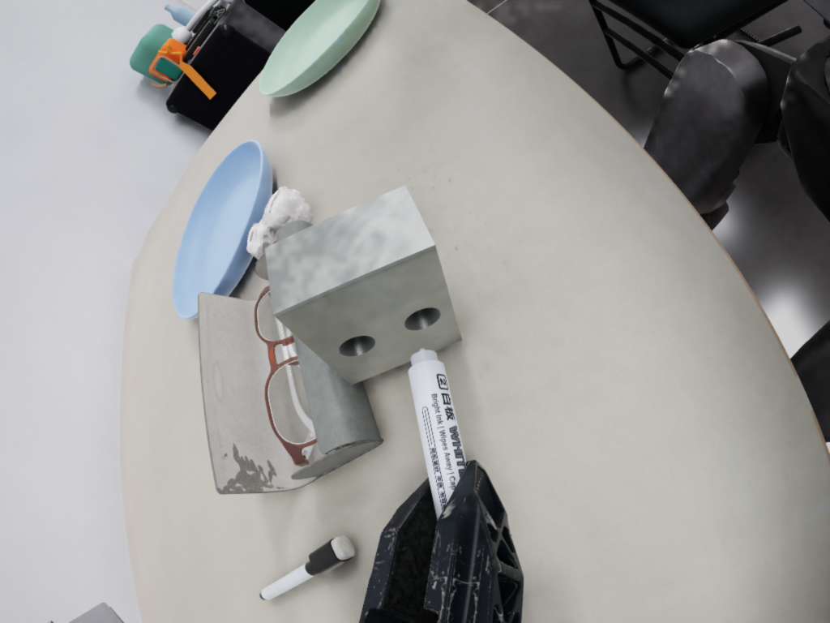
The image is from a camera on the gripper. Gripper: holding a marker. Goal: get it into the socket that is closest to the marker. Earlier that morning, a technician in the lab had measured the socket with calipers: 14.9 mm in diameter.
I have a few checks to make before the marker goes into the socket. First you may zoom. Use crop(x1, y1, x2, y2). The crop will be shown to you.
crop(310, 260, 560, 510)
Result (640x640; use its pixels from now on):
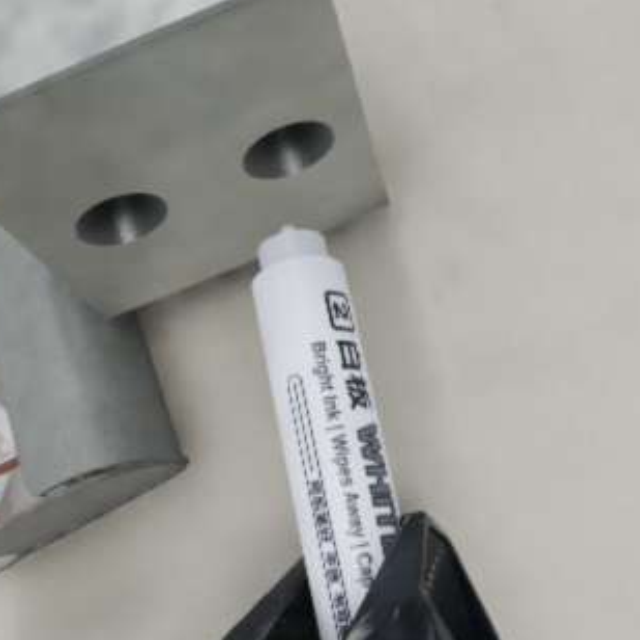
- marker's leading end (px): (286,226)
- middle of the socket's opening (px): (288,151)
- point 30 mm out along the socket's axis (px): (359,325)
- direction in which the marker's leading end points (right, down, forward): [-0.18, -0.84, 0.52]
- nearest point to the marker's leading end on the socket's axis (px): (314,214)
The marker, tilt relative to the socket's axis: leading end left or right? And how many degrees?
8° right
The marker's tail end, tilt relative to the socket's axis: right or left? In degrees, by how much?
8° left
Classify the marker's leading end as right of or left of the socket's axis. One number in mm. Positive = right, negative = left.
-4.4
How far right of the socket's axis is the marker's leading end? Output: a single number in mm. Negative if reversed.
-4.4
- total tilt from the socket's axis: 8°
